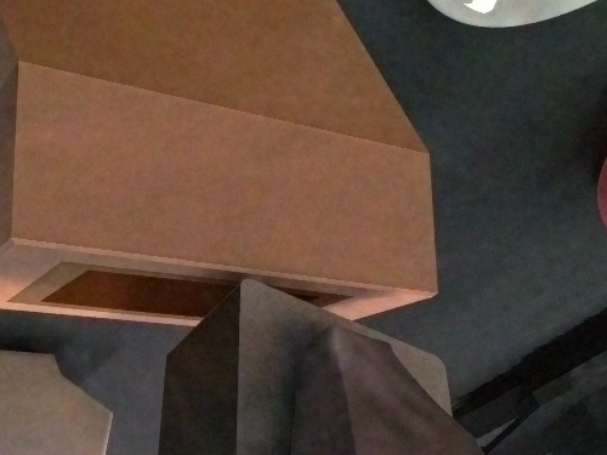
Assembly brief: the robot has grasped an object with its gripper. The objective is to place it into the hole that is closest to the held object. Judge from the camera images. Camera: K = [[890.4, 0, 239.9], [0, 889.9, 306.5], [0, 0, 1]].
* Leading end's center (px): [306, 353]
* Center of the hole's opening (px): [179, 299]
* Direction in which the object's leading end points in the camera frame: [0.02, -0.80, 0.61]
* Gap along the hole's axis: 9 mm
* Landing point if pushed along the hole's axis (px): [304, 295]
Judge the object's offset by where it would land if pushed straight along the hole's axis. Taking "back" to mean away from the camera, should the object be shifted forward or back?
back
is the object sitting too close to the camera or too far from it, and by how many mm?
too close to the camera, 2 mm
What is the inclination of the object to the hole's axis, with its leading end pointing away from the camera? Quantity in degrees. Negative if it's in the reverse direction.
25.2
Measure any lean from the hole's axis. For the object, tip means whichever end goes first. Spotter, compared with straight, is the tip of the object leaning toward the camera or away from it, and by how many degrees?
Away from the camera, 25.2°
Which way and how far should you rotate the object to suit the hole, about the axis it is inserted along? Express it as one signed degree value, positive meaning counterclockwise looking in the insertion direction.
+2.8°
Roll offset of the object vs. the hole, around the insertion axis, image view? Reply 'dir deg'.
cw 2.8
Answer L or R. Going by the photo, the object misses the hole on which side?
R
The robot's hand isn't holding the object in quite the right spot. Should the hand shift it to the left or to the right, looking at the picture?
It should shift it to the left.
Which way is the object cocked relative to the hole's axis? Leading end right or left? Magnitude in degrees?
1.7 deg right
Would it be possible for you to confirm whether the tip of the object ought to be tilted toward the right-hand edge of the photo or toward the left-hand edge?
It ought to be tilted toward the left-hand edge.
